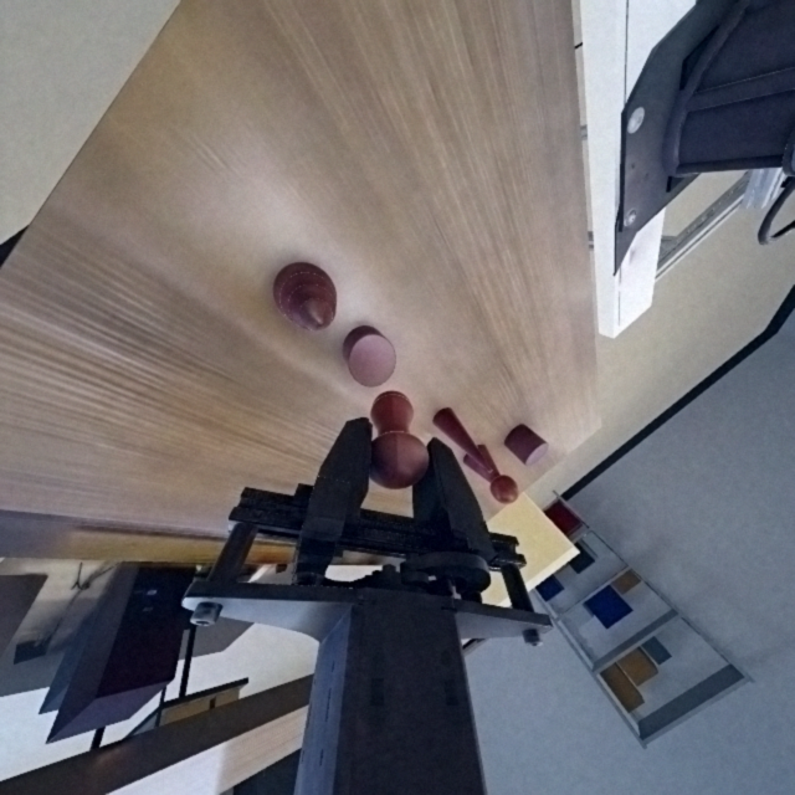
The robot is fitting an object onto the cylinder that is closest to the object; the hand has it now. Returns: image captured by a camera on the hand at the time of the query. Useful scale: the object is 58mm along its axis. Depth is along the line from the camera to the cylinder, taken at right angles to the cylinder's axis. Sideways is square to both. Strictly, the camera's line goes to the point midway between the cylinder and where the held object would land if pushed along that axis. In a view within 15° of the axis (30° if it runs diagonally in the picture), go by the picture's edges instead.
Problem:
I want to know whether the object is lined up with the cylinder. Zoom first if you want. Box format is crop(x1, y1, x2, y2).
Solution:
crop(260, 280, 530, 550)
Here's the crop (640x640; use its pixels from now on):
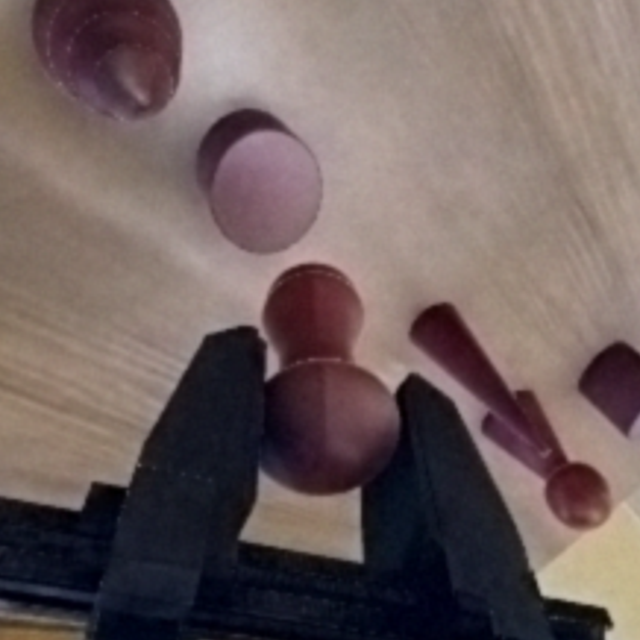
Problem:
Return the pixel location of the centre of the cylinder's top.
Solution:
(268, 196)
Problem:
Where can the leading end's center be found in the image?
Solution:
(311, 301)
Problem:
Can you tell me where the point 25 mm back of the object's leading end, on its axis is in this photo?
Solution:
(317, 360)
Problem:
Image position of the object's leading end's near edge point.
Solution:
(290, 265)
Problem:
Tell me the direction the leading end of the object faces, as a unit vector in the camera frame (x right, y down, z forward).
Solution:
[-0.07, -0.48, 0.88]
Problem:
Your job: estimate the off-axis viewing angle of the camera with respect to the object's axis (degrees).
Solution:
31
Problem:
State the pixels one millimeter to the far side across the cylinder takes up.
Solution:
2.9
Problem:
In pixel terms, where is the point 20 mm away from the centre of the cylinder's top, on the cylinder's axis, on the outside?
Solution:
(293, 230)
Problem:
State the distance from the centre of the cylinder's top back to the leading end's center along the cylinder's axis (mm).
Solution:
36.2
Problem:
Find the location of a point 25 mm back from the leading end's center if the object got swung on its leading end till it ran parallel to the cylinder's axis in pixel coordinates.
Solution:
(354, 365)
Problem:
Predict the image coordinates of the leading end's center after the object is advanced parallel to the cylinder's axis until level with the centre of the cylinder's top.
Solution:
(265, 232)
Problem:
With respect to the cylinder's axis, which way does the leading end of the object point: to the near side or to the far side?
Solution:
far side
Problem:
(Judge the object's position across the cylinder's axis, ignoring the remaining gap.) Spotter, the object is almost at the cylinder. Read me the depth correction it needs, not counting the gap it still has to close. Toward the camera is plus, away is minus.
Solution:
+9.7 mm
